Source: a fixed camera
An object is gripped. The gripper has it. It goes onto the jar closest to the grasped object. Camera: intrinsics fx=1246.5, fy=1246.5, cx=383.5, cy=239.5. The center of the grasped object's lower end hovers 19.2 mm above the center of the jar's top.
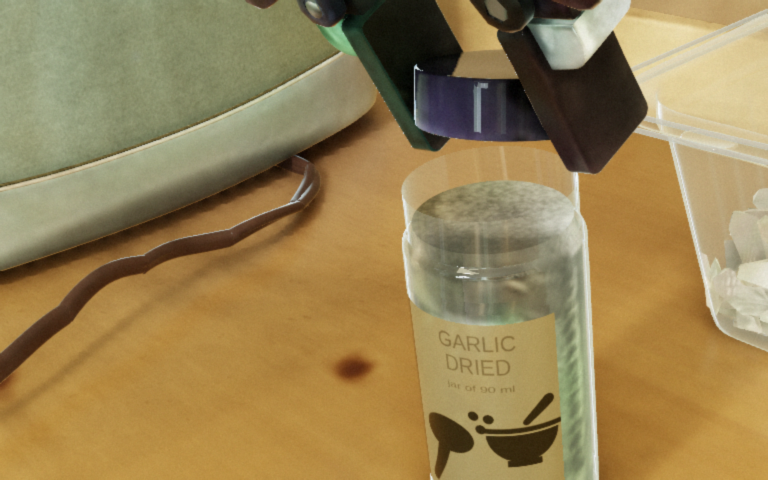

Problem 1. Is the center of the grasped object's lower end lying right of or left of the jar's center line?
right
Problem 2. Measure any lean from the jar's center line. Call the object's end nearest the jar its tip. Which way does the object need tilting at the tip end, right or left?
Right
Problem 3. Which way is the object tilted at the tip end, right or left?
Left
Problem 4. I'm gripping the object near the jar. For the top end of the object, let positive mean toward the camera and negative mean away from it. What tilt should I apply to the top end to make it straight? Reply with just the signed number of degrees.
10.9
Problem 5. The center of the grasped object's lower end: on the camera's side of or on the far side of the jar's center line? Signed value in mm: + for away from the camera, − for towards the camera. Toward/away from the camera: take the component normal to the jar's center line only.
+8
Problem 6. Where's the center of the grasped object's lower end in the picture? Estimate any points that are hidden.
(514, 120)
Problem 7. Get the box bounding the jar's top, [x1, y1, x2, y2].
[412, 181, 573, 253]
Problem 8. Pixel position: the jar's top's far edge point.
(490, 180)
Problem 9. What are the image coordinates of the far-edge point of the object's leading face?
(511, 102)
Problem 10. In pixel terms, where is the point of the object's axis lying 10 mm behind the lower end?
(514, 76)
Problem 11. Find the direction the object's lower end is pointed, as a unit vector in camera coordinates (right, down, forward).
[0.03, 0.96, 0.29]
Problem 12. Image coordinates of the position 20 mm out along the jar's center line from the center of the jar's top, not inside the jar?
(485, 133)
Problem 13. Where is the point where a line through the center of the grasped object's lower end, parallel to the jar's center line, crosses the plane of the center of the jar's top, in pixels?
(520, 198)
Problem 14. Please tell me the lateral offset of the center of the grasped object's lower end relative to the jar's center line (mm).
10
